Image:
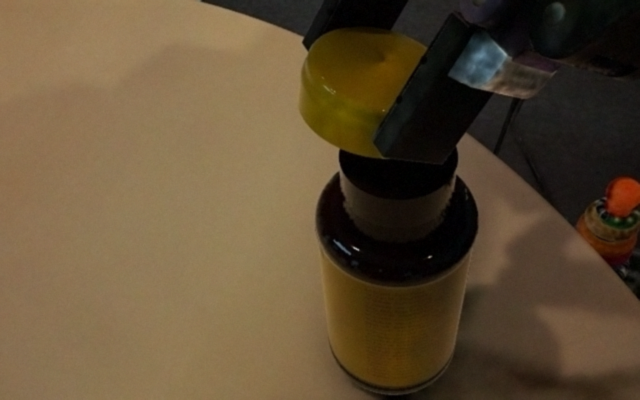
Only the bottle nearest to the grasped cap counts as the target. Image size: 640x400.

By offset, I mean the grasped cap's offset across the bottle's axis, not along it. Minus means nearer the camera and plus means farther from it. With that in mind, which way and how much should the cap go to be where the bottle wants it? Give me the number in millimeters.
-9.8 mm
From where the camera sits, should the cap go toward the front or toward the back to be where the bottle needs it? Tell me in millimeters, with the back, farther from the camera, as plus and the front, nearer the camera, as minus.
-9.8 mm
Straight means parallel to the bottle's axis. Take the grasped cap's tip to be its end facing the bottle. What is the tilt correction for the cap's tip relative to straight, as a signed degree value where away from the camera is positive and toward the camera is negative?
+4°
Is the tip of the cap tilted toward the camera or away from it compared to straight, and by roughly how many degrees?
Toward the camera, 4°
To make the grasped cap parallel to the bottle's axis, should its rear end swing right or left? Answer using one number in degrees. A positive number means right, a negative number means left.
-14
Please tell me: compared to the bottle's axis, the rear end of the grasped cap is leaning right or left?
right
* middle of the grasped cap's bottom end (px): (368, 108)
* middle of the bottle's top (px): (398, 154)
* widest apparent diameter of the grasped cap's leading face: 144 px
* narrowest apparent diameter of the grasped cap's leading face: 87 px
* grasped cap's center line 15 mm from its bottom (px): (381, 64)
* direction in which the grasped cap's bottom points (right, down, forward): [-0.17, 0.68, 0.71]
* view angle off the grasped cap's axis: 53°
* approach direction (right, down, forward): [0.07, 0.65, 0.76]
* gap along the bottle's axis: 7.9 mm
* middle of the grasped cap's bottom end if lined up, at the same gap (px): (398, 133)
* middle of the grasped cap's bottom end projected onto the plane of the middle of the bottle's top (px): (368, 129)
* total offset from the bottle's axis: 12.7 mm
